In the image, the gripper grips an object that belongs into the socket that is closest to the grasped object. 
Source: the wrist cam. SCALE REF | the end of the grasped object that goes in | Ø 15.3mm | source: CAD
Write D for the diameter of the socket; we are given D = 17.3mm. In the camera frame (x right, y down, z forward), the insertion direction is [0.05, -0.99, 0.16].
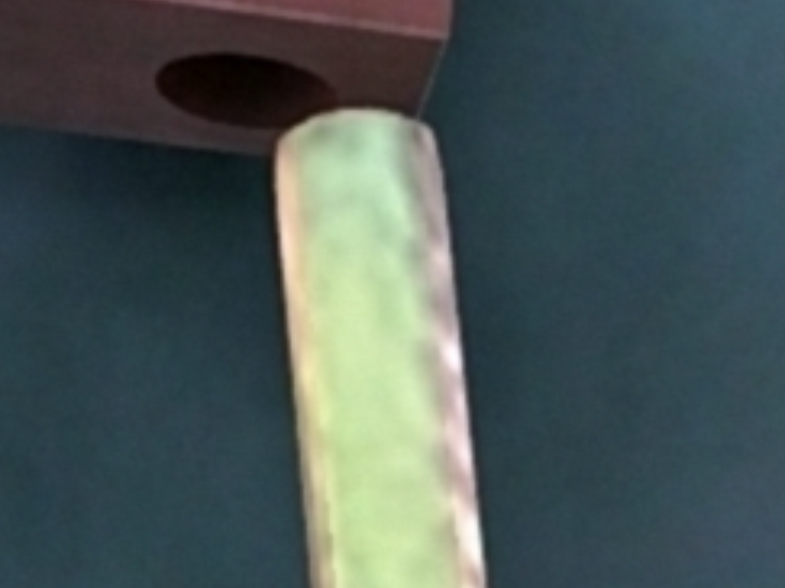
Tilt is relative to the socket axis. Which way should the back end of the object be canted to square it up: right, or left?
It should be canted left.
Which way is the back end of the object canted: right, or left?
It's canted right.
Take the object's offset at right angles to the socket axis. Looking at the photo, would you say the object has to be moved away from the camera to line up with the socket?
Yes
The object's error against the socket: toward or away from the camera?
Toward
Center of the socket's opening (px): (247, 93)
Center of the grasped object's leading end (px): (354, 130)
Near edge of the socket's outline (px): (247, 53)
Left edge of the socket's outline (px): (153, 82)
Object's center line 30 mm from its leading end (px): (385, 446)
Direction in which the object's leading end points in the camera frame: [-0.11, -0.99, 0.10]
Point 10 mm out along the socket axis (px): (239, 193)
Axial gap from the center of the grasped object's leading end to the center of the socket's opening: 3.8 mm
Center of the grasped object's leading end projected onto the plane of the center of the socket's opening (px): (357, 92)
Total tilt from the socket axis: 9 deg
